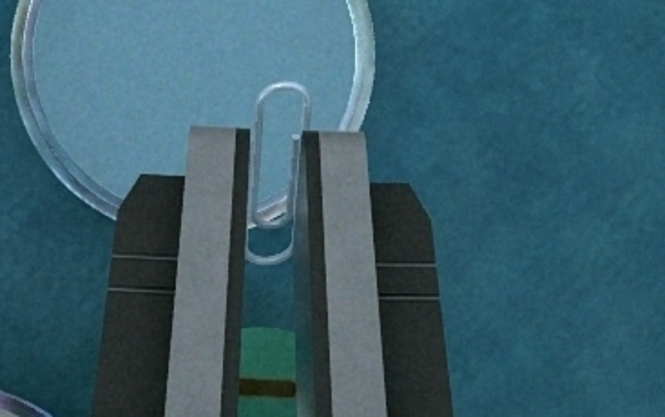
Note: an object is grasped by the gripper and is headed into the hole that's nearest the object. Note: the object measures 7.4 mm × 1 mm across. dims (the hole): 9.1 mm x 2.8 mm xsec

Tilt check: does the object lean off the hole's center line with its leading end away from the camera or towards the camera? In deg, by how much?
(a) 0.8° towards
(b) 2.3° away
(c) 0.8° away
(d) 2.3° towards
b
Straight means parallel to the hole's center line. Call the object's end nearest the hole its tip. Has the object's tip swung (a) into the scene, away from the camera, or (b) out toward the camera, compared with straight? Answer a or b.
a
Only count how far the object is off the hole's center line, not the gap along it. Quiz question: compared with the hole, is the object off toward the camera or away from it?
Toward it
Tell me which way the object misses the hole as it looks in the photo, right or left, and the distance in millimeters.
Left, 0.6 millimeters
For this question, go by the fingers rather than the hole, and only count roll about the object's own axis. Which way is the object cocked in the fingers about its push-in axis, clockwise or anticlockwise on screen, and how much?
anticlockwise, 8.8°
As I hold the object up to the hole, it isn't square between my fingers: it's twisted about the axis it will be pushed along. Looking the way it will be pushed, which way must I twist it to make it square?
Clockwise
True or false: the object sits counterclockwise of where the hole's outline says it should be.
True.
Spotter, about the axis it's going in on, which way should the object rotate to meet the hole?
Clockwise
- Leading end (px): (268, 263)
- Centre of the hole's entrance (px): (262, 387)
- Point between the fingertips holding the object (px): (272, 227)
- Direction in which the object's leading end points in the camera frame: [-0.07, 0.80, 0.60]
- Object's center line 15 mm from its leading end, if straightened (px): (276, 167)
